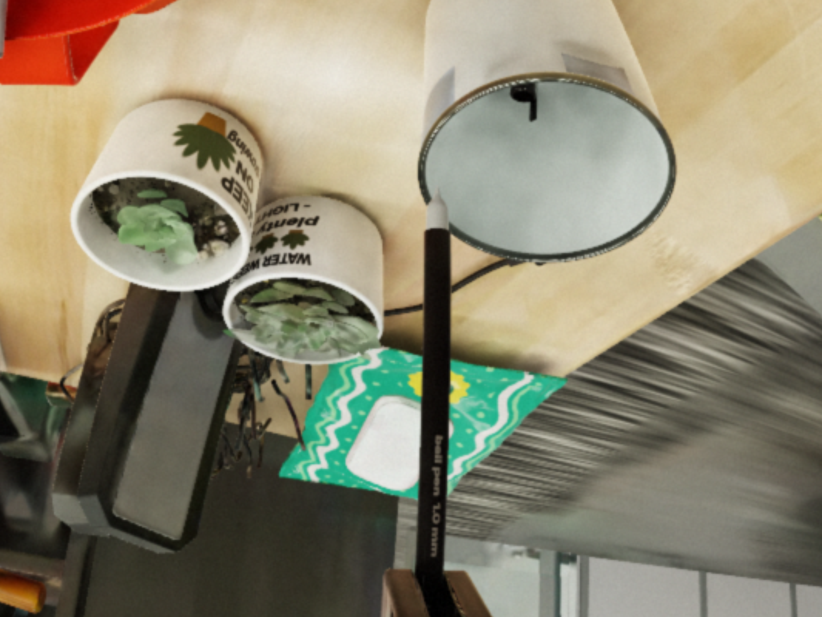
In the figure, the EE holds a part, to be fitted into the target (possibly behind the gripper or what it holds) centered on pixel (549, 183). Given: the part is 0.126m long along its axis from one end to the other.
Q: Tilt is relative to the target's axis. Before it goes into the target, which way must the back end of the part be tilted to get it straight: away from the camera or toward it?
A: The back end must be tilted 18° toward the camera.

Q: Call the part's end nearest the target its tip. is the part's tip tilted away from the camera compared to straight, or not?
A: no
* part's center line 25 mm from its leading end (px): [437, 267]
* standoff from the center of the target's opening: 2.7 mm

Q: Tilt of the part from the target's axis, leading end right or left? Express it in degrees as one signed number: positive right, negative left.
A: 1

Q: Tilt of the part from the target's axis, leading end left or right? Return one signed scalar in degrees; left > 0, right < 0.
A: -1
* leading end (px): [437, 186]
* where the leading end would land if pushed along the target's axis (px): [437, 179]
